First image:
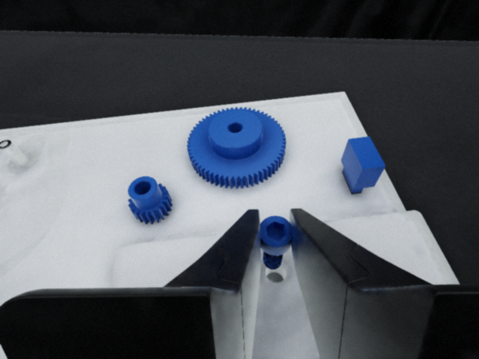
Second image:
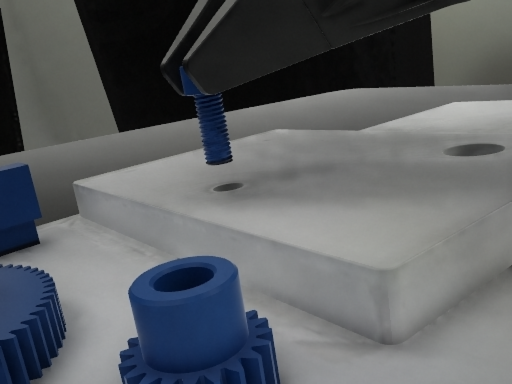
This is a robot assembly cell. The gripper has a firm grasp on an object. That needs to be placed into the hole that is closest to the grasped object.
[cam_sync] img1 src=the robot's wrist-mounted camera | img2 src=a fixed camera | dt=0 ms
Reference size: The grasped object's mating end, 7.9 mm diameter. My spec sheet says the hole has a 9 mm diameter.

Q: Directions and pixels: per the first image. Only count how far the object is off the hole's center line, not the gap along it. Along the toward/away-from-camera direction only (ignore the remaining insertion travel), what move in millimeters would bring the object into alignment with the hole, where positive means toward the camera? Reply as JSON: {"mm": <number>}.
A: {"mm": 2}
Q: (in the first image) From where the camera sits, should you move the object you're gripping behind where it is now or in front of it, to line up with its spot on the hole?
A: In front
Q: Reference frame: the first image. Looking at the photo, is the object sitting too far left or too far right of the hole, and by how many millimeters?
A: Too far left, 2 mm
